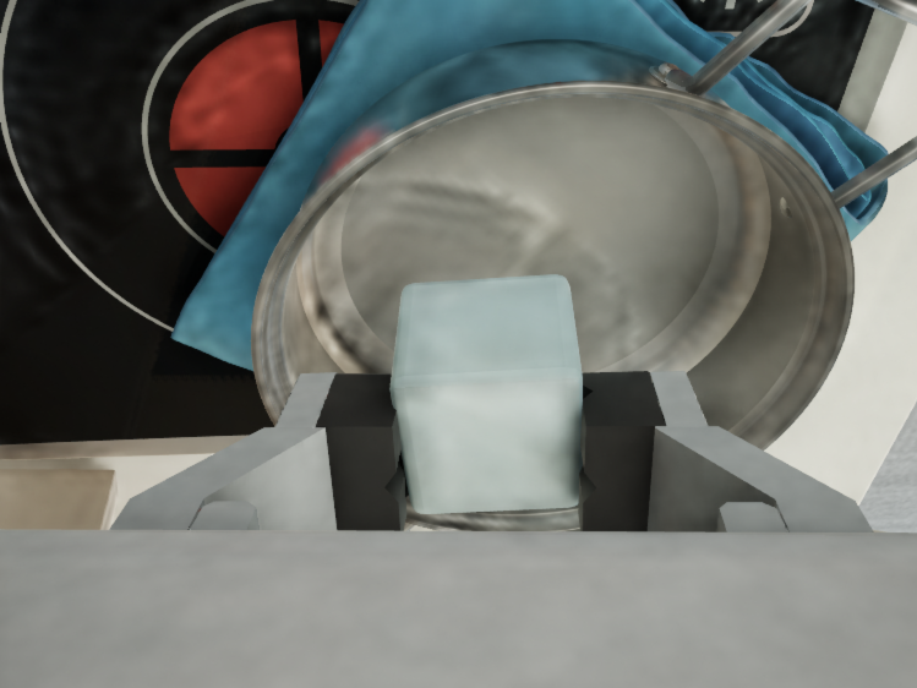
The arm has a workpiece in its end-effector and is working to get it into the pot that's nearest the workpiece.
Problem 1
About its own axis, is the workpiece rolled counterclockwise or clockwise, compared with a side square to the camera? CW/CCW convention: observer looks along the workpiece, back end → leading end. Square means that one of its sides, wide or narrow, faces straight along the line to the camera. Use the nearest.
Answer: counterclockwise

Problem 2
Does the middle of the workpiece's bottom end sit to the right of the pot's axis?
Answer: no

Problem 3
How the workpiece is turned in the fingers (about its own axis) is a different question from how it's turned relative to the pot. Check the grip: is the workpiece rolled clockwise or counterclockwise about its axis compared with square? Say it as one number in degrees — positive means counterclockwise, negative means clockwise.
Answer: 3

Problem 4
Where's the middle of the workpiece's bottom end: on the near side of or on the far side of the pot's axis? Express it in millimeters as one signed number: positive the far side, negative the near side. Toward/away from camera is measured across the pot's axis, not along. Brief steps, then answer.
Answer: Leading end at [489, 341], pot at [555, 360]
Gap along the axis ≈ 8.9 mm
Pushed straight in, it lands at [483, 303]
Its miss has a component of 70.0 px to the near side
Scale that way ≈ 4.48 px/mm
Offset = 70.0 / 4.48 = 15.6 mm
Answer: -15.6

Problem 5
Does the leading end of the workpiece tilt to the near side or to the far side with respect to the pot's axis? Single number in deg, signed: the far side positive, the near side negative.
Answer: 5

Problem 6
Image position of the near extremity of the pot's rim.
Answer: [514, 102]

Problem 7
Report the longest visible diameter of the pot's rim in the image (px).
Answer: 588 px

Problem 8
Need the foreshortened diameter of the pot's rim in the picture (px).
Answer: 425 px

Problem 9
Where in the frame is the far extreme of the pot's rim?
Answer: [581, 524]

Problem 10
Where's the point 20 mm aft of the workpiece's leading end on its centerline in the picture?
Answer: [490, 434]

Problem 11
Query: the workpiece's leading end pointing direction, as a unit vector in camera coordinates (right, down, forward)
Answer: [0.01, -0.63, 0.78]

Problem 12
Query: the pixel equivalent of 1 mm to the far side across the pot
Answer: 4.2

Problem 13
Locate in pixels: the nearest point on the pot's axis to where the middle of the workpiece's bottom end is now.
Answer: [563, 398]
